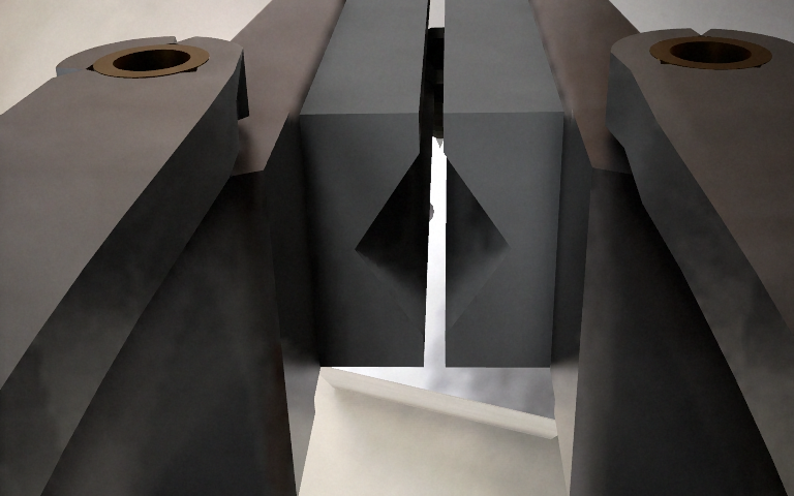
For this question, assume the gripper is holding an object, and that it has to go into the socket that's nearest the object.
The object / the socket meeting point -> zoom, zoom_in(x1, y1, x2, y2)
zoom_in(320, 0, 580, 260)
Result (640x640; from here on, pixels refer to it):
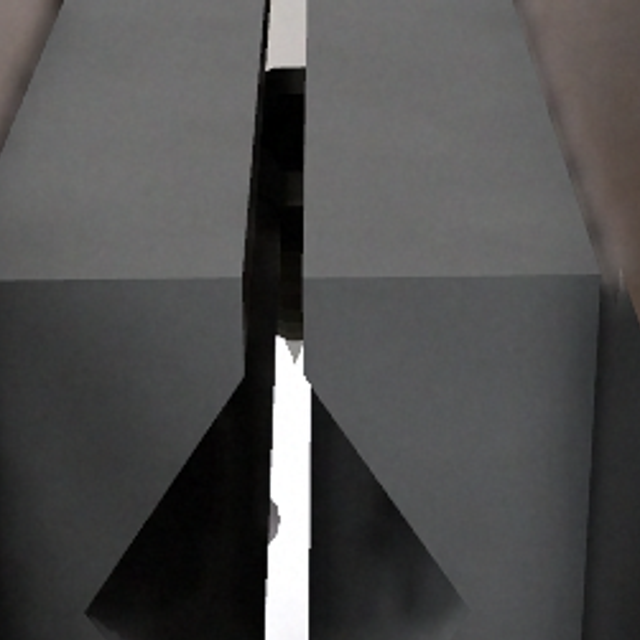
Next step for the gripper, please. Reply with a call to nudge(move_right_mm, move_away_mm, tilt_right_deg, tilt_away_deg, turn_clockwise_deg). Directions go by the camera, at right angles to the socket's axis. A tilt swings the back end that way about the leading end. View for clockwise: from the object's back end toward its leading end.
nudge(-3.9, -0.2, 0, -4, 0)
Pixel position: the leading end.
(295, 366)
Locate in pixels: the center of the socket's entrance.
(243, 520)
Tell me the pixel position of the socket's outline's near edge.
(245, 555)
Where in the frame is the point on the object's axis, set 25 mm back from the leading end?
(291, 153)
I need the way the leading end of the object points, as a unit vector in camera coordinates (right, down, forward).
[0.05, 0.32, 0.95]
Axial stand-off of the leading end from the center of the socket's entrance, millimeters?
29.6 mm
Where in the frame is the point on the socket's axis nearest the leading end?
(229, 373)
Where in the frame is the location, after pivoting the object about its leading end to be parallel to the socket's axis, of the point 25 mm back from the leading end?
(291, 183)
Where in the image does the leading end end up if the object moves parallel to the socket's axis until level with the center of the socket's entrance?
(298, 514)
